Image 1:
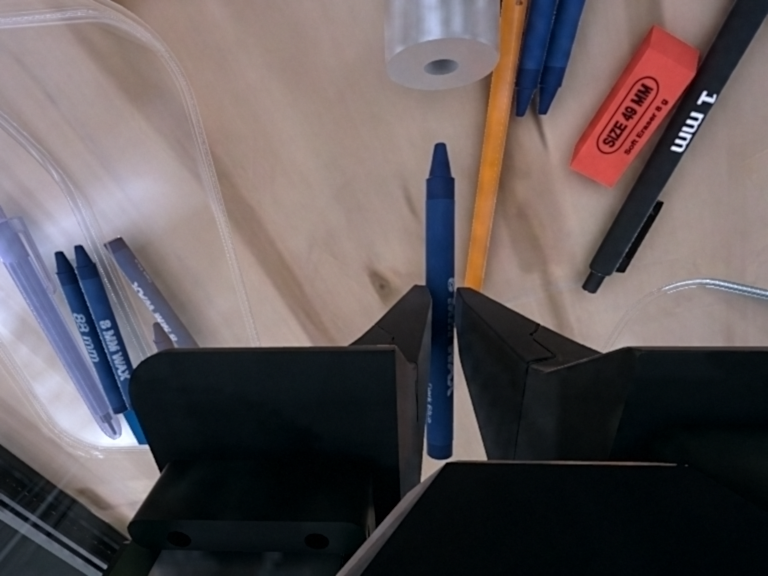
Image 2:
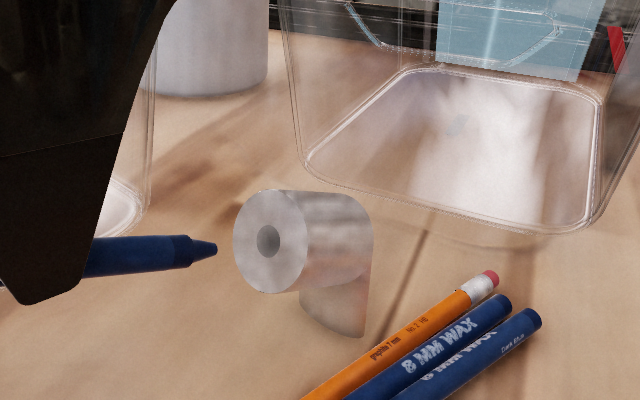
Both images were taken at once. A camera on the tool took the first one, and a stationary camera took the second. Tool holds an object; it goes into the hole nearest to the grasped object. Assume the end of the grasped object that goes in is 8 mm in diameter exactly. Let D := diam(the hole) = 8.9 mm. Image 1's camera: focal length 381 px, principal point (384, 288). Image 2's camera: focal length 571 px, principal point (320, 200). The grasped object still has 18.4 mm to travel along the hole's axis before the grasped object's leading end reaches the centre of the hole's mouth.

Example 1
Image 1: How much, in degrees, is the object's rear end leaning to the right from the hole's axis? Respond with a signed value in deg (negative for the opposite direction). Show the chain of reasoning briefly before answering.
Leading end at (440, 143)
50 mm back along its center line: (439, 326)
If it were straight, that would be at (441, 327)
The difference has a component of 1.8 px to the left
At about 3.58 px/mm, that's 1.8 / 3.58 = 0.5 mm
Its rear end leans asin(0.5 / 50) = 1° that way, so its leading end points to the right
So: -1
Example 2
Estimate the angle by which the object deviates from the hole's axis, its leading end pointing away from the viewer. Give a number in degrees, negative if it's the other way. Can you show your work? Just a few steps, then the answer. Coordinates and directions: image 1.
Leading end at (440, 143)
50 mm back along its center line: (439, 326)
If it were straight, that would be at (441, 327)
The difference has a component of 0.7 px away from the viewer
At about 0.75 px/mm, that's 0.7 / 0.75 = 0.9 mm
Its rear end leans asin(0.9 / 50) = 1° that way, so its leading end points toward the viewer
So: -1
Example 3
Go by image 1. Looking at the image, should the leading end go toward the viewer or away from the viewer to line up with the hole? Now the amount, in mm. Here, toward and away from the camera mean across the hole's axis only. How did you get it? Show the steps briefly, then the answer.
Image 1: leading end at (440, 143), hole at (441, 67)
Image 2: leading end at (214, 249), hole at (268, 241)
Let g be the gap along the axis, d the offset away from image 1's camera, and s the offset to the right in image 1
s ≈ -0.4 mm
In image 1 it looks 17.5 mm out along the axis: 0.92 g + 0.4 d = 17.5
In image 2 it looks 1.4 mm across the axis (down is positive): 0.94 d + 0.34 s = 1.4
Solving: g = 18.3 mm, d = 1.6 mm
So: 1.6 mm toward
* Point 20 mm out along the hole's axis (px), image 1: (441, 147)
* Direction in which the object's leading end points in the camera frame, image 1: [-0.02, -0.99, -0.13]
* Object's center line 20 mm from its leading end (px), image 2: (144, 254)
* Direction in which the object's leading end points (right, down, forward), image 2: [0.63, 0.01, 0.78]
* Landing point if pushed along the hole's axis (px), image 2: (265, 246)
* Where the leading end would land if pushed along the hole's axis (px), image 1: (439, 70)
